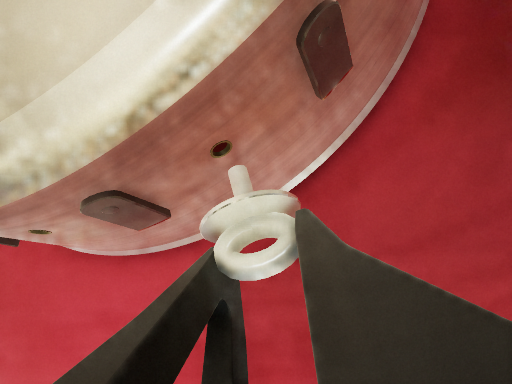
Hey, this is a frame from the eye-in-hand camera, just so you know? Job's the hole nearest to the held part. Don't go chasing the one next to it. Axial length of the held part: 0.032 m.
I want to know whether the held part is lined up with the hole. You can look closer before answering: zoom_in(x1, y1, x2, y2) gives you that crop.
zoom_in(130, 70, 360, 300)
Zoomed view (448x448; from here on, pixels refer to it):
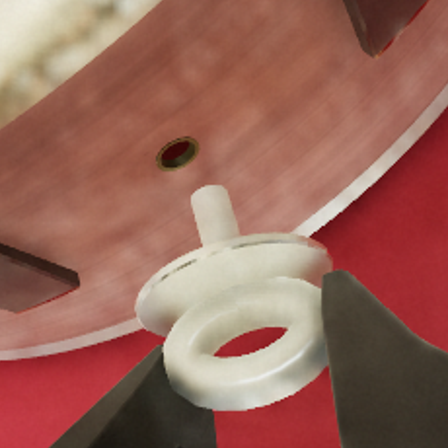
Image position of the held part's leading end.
(208, 196)
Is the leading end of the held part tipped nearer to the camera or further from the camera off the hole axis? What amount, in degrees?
further, 4°
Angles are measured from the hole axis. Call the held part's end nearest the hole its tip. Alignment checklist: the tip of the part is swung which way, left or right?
right
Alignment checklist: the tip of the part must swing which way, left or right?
left
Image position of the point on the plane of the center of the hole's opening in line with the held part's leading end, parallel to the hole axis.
(168, 127)
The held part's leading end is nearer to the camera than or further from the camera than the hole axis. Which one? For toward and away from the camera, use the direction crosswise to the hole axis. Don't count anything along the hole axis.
nearer
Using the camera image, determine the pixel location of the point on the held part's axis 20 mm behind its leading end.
(243, 318)
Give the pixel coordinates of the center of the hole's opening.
(178, 155)
